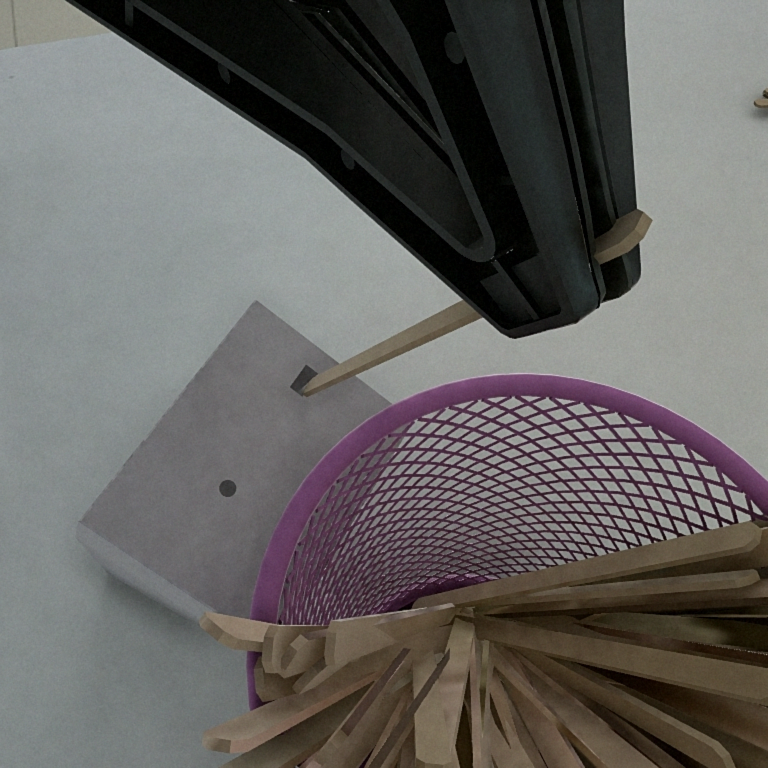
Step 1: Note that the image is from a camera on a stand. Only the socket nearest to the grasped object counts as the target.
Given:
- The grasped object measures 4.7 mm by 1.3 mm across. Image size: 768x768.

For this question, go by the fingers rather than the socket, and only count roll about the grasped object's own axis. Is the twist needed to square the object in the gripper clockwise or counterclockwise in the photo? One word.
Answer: clockwise
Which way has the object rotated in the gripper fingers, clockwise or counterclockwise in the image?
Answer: Counterclockwise
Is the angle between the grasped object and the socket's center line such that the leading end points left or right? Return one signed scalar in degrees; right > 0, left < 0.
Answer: 0
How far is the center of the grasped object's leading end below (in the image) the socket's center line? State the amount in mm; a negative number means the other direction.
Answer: 2.5
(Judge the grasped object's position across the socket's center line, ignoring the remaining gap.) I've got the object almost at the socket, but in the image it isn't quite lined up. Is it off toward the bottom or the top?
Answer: bottom
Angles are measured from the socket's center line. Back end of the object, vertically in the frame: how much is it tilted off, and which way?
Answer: 6°, down
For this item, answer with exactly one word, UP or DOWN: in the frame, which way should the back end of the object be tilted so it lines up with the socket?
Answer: UP
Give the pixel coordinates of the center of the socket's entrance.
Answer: [304, 380]
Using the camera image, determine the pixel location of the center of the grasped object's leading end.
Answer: [307, 388]
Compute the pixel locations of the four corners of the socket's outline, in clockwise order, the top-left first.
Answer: [306, 364], [318, 373], [302, 396], [289, 387]
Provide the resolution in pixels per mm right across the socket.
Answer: 4.1
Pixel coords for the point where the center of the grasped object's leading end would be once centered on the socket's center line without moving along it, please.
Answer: [307, 377]
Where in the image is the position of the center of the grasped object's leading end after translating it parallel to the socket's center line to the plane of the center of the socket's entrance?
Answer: [304, 390]
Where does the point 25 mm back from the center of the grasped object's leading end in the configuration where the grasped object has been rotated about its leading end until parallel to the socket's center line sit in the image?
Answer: [344, 357]
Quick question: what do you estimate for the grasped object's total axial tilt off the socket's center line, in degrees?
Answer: 6 deg
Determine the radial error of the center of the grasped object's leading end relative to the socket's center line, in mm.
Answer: 2.5 mm
